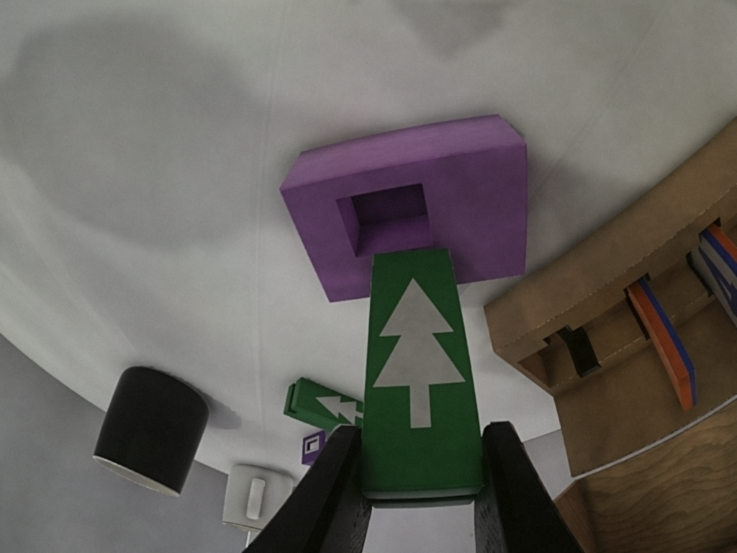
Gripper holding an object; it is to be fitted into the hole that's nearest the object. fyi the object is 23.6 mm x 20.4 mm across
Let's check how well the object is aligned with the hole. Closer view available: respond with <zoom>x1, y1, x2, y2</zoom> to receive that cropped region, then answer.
<zoom>150, 123, 580, 553</zoom>
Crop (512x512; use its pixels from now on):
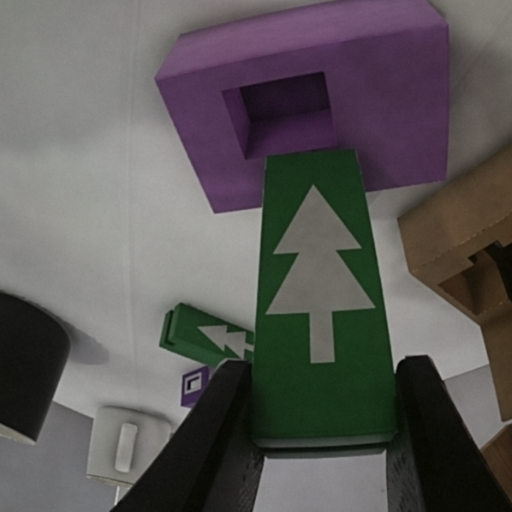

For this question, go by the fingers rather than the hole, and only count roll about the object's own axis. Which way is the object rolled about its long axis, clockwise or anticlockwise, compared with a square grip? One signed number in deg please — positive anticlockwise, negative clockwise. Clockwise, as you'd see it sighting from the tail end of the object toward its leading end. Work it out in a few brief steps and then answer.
Across its leading end, its midline runs from (270, 182) to (355, 176)
Square in the fingers, that would run from (270, 183) to (355, 176)
So it's rolled about 1° clockwise
=> -1

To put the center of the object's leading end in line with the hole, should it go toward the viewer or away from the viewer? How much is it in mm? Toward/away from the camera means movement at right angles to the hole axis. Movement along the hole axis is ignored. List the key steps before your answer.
Leading end at (312, 179), hole at (281, 118)
Gap along the axis ≈ 6.5 mm
Pushed straight in, it lands at (311, 164)
Its miss has a component of 46.7 px away from the viewer
Scale that way ≈ 2.95 px/mm
Offset = 46.7 / 2.95 = 15.8 mm
=> Toward, 15.8 mm

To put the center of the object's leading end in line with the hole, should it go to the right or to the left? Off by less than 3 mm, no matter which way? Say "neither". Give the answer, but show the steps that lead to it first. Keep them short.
Leading end at (312, 179), hole at (281, 118)
Gap along the axis ≈ 6.5 mm
Pushed straight in, it lands at (311, 164)
Its miss has a component of 29.3 px to the right
Scale that way ≈ 3.65 px/mm
Offset = 29.3 / 3.65 = 8.0 mm
=> Left

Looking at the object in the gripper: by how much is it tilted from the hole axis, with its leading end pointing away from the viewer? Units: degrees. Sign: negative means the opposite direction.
0

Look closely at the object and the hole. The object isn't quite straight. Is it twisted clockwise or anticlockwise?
clockwise

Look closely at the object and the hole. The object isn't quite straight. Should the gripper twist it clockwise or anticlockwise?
anticlockwise
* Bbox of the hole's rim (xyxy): [220, 71, 337, 160]
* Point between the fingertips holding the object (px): (325, 397)
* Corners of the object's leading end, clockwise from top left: (265, 153), (355, 146), (354, 203), (274, 208)
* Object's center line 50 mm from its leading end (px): (322, 350)
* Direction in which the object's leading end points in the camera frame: [0.05, -0.67, 0.74]
